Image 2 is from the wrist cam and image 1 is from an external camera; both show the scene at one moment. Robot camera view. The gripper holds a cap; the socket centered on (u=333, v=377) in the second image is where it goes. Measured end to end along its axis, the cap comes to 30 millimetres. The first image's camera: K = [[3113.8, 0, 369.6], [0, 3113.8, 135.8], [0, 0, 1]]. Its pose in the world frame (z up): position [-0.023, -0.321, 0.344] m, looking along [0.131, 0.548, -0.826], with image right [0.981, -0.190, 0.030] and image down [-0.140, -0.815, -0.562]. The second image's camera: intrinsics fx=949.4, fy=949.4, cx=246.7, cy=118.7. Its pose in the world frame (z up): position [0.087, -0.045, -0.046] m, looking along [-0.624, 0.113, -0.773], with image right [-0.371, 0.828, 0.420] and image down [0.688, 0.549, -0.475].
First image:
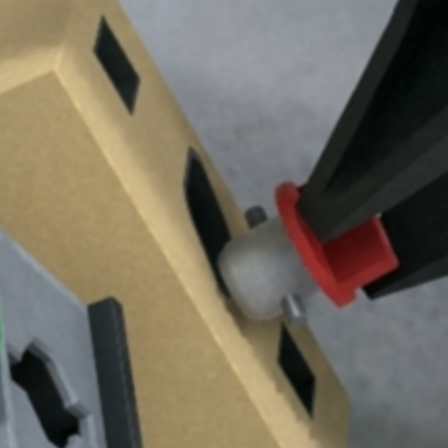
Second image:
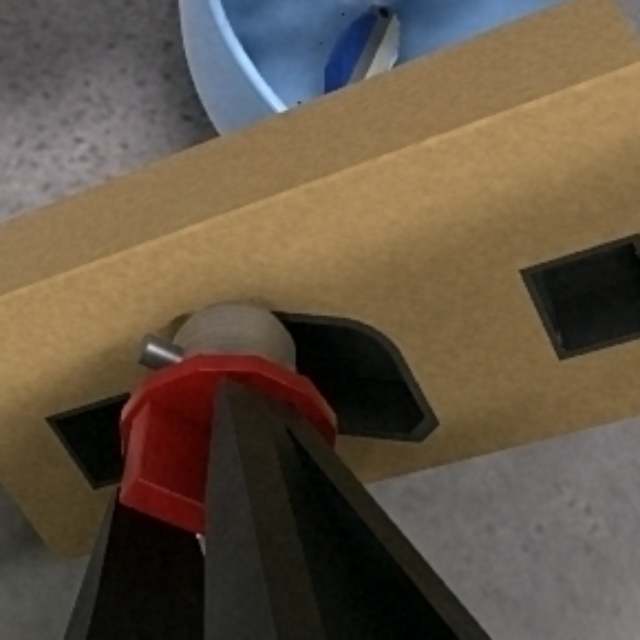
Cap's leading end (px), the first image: (235, 288)
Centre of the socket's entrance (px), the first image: (209, 221)
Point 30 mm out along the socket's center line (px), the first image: (348, 164)
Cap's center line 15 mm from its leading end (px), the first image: (303, 250)
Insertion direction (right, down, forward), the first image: [-0.90, 0.37, 0.24]
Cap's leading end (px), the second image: (234, 338)
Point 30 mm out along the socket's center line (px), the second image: (314, 551)
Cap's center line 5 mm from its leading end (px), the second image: (233, 364)
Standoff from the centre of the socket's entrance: 1.9 mm
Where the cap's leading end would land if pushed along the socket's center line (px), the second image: (237, 330)
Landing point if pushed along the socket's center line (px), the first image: (226, 291)
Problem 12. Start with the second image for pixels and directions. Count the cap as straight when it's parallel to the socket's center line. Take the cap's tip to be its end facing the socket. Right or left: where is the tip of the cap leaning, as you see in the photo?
left
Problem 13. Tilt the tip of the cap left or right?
Right
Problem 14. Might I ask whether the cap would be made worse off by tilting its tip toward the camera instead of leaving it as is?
Yes
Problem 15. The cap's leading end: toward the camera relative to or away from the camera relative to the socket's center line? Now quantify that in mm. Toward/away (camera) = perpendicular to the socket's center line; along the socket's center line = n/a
Toward, 4.8 mm
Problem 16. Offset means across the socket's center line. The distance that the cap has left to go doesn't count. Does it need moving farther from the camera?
Yes.
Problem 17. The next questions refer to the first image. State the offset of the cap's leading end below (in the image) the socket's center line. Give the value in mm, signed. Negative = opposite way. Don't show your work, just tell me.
13.7
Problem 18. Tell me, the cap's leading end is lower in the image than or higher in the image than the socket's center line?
Lower
